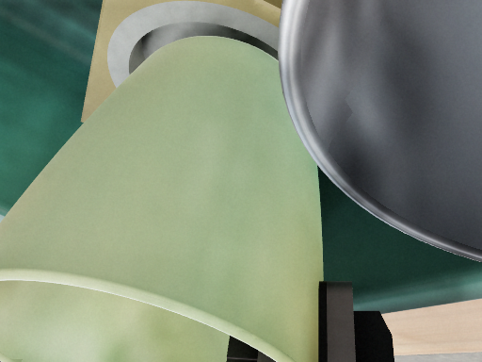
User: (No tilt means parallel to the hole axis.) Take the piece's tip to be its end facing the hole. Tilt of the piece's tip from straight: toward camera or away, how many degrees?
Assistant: Away, 8°
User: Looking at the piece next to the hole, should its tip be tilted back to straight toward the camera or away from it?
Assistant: Its tip should be tilted back toward the camera.
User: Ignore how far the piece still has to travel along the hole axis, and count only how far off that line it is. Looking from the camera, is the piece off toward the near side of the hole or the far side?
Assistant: Near side
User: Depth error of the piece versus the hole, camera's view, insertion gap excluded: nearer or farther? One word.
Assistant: nearer
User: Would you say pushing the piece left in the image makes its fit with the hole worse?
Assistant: No
